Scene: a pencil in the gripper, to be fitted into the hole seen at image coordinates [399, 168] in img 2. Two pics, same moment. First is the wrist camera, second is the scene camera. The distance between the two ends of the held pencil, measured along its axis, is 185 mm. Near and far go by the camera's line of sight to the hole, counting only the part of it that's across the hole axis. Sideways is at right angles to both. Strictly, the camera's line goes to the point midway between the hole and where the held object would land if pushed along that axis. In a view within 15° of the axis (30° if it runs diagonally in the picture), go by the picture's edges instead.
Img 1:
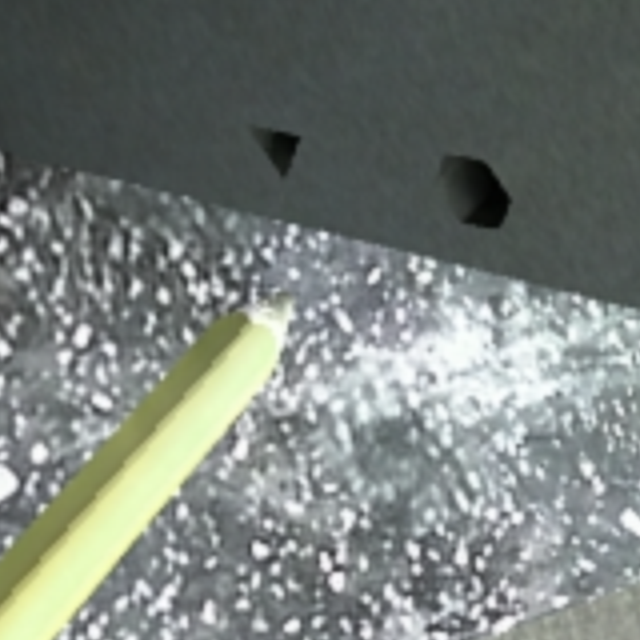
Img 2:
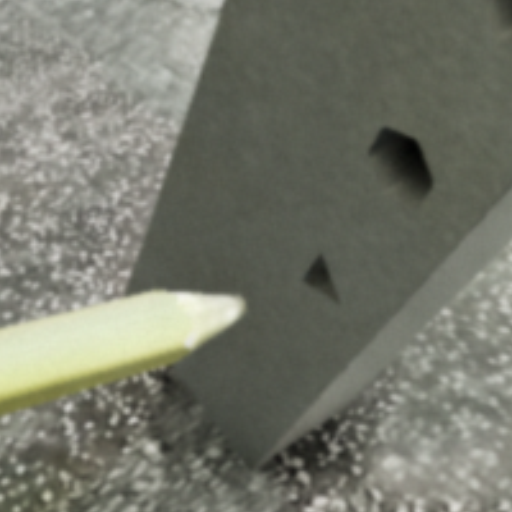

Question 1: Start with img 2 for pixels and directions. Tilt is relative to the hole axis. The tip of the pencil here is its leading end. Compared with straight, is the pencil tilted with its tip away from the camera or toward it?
It's tilted with its tip away from the camera.
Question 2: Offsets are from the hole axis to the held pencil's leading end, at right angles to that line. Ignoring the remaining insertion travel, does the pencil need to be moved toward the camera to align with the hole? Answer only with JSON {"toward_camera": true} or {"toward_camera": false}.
{"toward_camera": true}
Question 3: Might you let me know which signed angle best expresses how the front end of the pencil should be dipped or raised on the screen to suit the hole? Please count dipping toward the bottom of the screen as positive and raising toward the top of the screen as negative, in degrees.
-12°
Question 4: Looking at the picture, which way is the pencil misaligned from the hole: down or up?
Down
